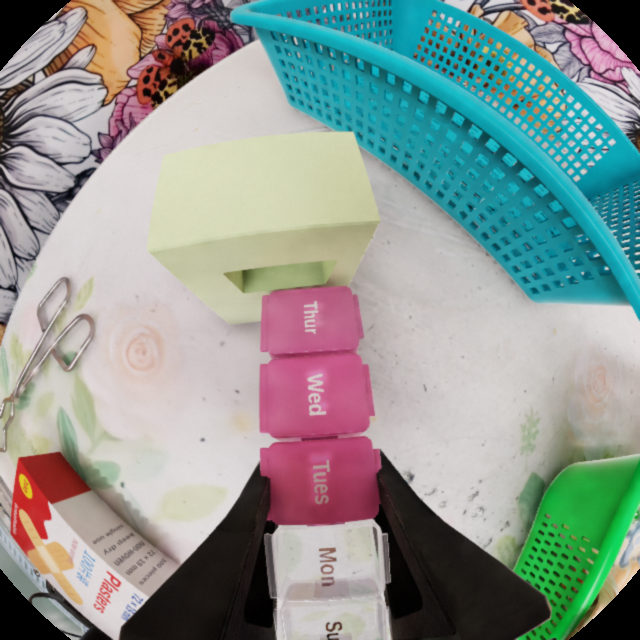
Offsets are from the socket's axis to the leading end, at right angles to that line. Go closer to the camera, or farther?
Closer.

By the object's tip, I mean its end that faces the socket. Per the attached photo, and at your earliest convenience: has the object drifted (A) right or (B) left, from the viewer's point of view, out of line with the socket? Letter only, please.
A

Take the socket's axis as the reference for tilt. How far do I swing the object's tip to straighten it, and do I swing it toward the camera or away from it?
17°, toward the camera

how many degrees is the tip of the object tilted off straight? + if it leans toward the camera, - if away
-17°

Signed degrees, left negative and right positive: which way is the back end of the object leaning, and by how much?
-4°

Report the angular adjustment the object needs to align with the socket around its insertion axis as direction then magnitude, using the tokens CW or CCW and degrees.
CW 3

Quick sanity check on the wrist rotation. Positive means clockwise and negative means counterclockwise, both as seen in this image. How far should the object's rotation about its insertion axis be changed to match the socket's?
3°

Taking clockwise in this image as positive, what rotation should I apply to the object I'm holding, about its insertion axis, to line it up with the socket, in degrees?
+3°
